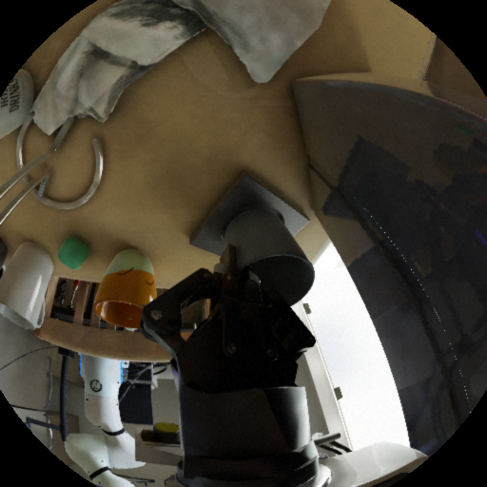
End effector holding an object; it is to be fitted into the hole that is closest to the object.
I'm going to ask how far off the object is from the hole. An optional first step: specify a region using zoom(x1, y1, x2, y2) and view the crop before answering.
zoom(170, 190, 310, 330)
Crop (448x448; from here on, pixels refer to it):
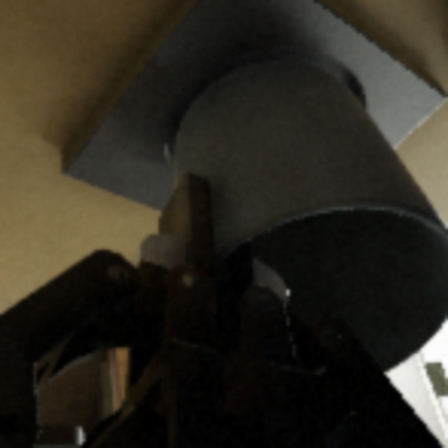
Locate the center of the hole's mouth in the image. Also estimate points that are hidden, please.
[268, 133]
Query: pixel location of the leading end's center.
[272, 147]
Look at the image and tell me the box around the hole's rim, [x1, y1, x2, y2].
[165, 46, 366, 204]
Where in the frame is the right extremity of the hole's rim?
[366, 99]
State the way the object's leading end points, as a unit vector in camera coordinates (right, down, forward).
[-0.14, -0.59, 0.79]
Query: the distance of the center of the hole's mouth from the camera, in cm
25.6 cm
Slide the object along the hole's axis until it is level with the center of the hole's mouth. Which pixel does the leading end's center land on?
[267, 134]
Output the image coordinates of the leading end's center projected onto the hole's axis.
[273, 146]
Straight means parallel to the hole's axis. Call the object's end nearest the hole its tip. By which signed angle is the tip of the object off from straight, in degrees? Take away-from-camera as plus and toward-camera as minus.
+9.3°
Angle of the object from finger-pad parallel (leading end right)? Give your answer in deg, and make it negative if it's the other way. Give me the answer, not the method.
-2.3
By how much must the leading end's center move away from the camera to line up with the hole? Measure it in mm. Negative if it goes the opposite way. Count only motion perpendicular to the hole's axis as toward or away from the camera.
0
